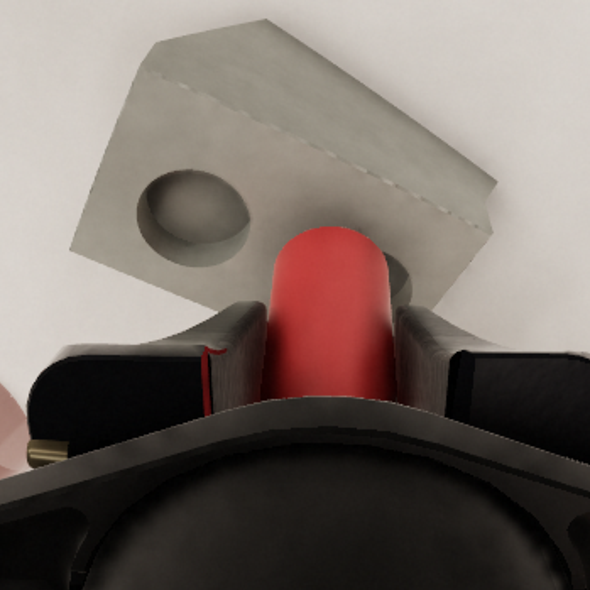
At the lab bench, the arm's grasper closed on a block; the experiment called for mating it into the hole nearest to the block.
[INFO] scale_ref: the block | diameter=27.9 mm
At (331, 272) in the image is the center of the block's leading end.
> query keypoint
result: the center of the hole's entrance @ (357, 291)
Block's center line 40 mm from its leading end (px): (328, 390)
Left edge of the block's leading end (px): (273, 272)
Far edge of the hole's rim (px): (355, 333)
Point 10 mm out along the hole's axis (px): (357, 316)
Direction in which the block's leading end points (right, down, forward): [-0.03, -0.66, 0.75]
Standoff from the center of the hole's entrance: 8.1 mm
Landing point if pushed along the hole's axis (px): (331, 253)
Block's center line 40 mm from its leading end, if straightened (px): (326, 390)
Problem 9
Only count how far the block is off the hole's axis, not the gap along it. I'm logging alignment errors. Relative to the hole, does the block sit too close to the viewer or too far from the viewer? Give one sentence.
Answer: It sits too close to the viewer.
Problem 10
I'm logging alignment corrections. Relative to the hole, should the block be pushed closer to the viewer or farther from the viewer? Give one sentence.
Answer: It should be pushed farther from the viewer.
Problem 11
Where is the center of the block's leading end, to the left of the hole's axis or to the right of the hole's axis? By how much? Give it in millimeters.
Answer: Left, 6.8 mm
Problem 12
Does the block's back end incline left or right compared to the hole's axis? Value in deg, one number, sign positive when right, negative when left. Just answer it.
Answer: 1
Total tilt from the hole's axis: 1 degree
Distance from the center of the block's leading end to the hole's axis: 13.8 mm
